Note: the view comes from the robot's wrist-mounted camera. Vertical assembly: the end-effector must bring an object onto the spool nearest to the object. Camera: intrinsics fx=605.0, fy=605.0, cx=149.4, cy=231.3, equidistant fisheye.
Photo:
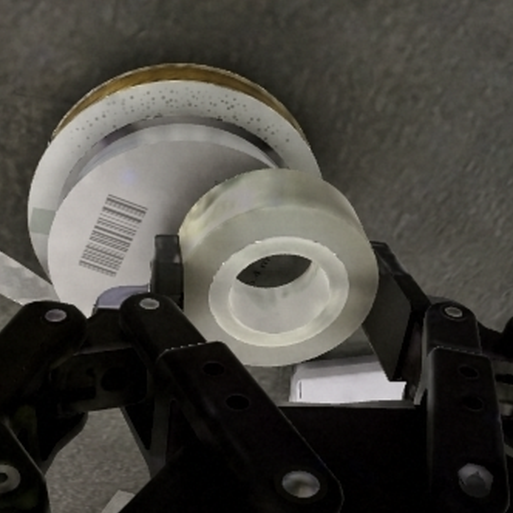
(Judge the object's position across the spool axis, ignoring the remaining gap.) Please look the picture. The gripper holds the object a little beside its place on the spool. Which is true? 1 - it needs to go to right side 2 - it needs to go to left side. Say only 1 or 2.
2
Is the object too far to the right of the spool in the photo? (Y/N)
Y
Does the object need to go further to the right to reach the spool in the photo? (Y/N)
N
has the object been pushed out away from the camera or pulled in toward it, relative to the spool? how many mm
pulled in toward the camera, 7.6 mm
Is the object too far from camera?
No
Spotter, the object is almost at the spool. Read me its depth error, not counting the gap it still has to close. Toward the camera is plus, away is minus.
+7.6 mm
